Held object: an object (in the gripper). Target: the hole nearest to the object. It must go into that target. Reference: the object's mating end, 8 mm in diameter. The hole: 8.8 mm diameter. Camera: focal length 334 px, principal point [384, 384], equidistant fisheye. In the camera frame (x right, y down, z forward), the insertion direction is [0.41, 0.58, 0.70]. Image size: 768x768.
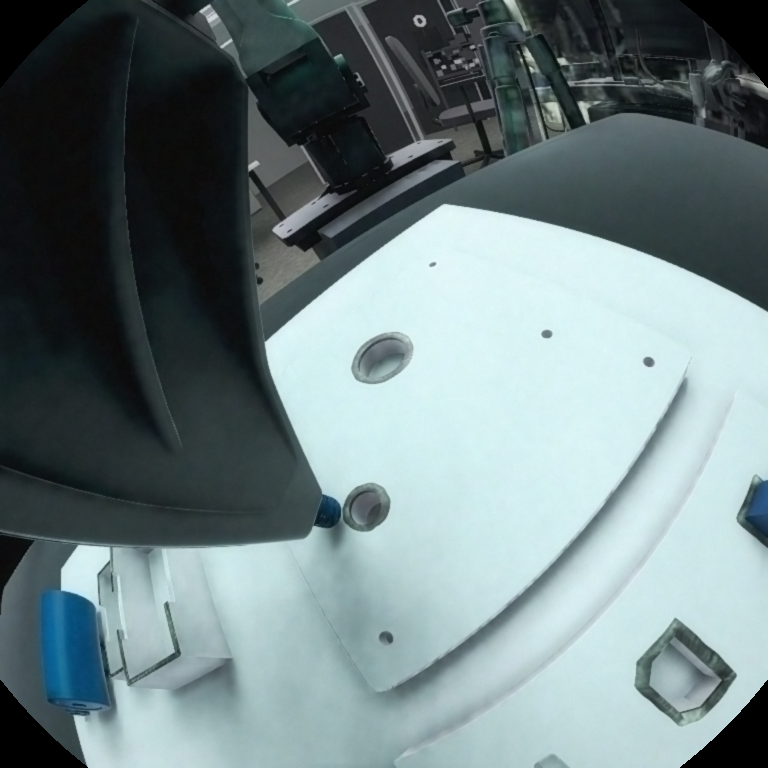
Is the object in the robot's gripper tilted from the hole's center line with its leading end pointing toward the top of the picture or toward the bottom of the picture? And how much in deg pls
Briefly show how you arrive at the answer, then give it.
Leading end at [328, 512]
10 mm back along its center line: [305, 506]
If it were straight, that would be at [304, 499]
The difference has a component of 5.0 px toward the bottom of the picture
At about 4.31 px/mm, that's 5.0 / 4.31 = 1.2 mm
Its tail end leans asin(1.2 / 10) = 7° that way, so its leading end points toward the top of the picture
=> up, 7 degrees
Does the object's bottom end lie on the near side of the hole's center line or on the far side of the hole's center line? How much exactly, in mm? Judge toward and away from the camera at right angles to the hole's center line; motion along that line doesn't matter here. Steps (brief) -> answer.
Leading end at [328, 512], hole at [364, 507]
Gap along the axis ≈ 3.1 mm
Pushed straight in, it lands at [335, 516]
Its miss has a component of 21.2 px to the far side
Scale that way ≈ 3.28 px/mm
Offset = 21.2 / 3.28 = 6.5 mm
=> far side, 6.5 mm
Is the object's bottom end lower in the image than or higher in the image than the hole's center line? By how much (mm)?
lower, 5.7 mm
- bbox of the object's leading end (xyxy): [315, 497, 342, 528]
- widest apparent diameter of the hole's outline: 35 px
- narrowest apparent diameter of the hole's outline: 30 px
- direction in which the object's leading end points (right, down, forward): [0.39, 0.46, 0.80]
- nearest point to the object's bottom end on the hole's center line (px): [358, 503]
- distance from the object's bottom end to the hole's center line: 8.6 mm
